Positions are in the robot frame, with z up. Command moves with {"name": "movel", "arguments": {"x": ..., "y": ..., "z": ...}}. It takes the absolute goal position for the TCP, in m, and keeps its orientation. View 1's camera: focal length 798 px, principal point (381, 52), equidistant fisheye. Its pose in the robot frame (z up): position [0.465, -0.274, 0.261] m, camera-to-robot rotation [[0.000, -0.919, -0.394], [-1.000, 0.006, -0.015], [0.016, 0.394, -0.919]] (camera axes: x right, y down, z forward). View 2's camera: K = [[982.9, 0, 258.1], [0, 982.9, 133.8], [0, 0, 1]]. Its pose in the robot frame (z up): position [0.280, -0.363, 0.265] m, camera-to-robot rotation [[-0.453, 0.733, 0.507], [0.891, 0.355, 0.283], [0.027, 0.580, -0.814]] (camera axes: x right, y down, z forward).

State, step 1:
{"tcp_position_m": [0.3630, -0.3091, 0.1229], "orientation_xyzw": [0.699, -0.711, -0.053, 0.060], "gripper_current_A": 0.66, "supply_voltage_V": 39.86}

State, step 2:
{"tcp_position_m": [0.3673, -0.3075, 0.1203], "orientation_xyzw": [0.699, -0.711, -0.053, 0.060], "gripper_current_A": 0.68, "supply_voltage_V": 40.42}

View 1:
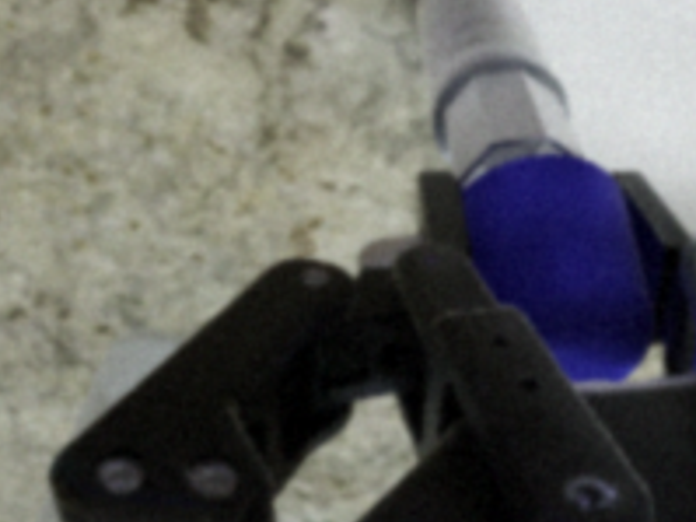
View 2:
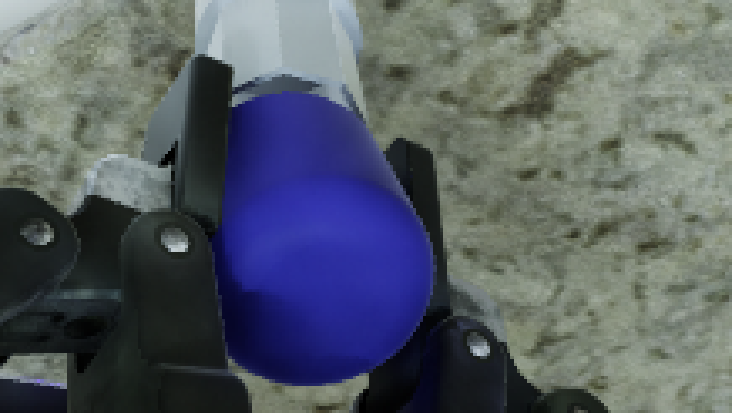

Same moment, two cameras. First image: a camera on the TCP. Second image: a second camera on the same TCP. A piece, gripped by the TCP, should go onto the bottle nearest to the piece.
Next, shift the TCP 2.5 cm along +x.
{"name": "movel", "arguments": {"x": 0.3923, "y": -0.3075, "z": 0.1203}}
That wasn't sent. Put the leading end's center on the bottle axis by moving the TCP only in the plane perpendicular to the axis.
{"name": "movel", "arguments": {"x": 0.3650, "y": -0.3070, "z": 0.1203}}
